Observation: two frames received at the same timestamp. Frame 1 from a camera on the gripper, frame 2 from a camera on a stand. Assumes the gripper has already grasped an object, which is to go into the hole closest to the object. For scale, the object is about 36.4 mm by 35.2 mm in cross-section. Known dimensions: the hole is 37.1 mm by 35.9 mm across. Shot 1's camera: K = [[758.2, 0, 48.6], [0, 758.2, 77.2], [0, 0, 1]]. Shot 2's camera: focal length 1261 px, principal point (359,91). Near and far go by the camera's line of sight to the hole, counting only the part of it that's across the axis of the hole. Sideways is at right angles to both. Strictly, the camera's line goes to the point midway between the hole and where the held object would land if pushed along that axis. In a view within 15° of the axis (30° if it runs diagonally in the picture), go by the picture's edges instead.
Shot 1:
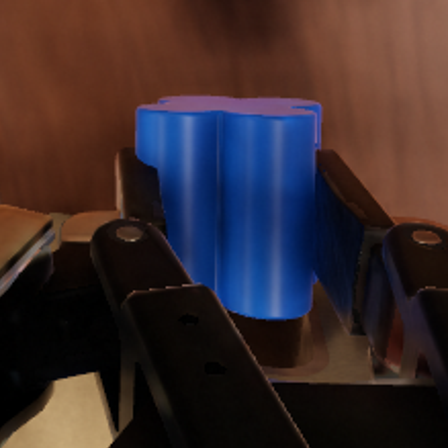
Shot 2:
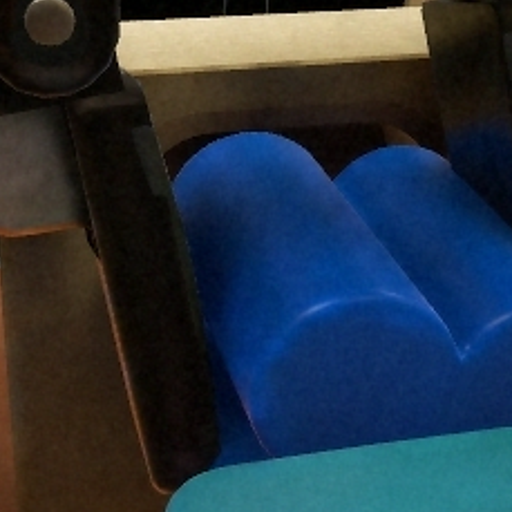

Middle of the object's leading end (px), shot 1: (227,284)
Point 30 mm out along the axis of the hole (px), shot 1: (239,188)
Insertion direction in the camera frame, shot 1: [-0.05, 0.97, 0.23]
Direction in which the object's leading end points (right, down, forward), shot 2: [-0.32, -0.31, 0.90]
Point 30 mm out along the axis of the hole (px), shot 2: (347,364)
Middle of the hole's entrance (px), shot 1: (224,314)
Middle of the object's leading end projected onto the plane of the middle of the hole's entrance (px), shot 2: (292,257)
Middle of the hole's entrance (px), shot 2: (291,270)
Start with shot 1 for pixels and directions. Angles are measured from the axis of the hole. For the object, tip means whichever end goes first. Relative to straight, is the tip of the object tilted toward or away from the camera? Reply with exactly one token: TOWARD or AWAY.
TOWARD
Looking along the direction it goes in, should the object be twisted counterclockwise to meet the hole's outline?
Yes.
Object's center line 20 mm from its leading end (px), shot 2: (360,364)
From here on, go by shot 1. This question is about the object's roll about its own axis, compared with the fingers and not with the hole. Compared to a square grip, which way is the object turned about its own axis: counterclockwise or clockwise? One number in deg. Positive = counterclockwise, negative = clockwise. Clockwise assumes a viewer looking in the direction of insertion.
-19
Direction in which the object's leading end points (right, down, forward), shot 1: [0.00, 1.00, 0.07]
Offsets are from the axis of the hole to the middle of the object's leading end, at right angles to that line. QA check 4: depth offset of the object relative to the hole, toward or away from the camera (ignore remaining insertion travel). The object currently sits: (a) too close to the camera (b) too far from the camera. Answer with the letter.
a
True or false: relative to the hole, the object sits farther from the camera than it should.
False
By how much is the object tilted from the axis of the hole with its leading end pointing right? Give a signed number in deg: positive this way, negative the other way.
+5
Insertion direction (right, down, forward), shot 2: [-0.24, -0.17, 0.96]
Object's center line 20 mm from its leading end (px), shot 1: (229,194)
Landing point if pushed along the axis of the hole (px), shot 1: (223,317)
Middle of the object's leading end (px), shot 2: (305,278)
